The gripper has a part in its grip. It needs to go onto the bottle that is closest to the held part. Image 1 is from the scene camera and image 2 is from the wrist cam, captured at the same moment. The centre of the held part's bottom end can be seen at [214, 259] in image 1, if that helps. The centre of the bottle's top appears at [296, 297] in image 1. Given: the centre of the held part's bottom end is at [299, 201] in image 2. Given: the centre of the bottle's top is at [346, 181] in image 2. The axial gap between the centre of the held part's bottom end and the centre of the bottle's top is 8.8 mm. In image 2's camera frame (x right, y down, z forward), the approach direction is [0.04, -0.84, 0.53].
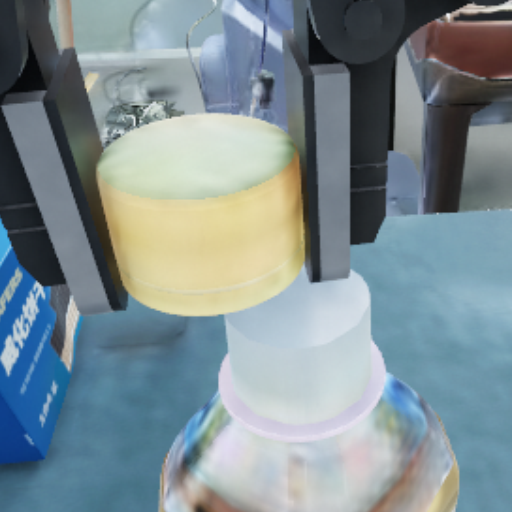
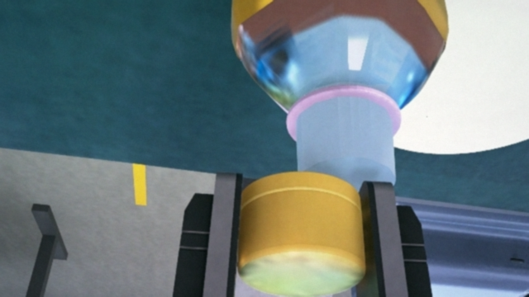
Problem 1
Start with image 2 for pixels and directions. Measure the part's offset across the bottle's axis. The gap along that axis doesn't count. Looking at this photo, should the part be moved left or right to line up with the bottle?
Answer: It should be moved right.
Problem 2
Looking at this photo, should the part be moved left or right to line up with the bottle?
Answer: It should be moved right.
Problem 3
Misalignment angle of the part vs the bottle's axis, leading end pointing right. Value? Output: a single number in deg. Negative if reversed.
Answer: -1
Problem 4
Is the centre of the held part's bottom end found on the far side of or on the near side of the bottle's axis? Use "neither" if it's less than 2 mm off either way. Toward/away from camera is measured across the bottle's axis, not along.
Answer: near side
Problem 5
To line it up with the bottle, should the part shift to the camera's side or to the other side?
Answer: the other side
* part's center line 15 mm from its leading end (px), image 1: [202, 183]
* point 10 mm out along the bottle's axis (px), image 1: [292, 254]
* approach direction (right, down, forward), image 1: [0.02, 0.76, 0.65]
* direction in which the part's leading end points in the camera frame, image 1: [0.01, 0.78, 0.62]
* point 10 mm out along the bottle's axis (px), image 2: [348, 214]
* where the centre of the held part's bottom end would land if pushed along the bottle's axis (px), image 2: [299, 173]
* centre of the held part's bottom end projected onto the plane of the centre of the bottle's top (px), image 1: [221, 298]
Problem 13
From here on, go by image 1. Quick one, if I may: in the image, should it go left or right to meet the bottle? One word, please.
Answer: right
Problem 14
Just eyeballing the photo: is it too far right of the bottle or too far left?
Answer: It's too far left.
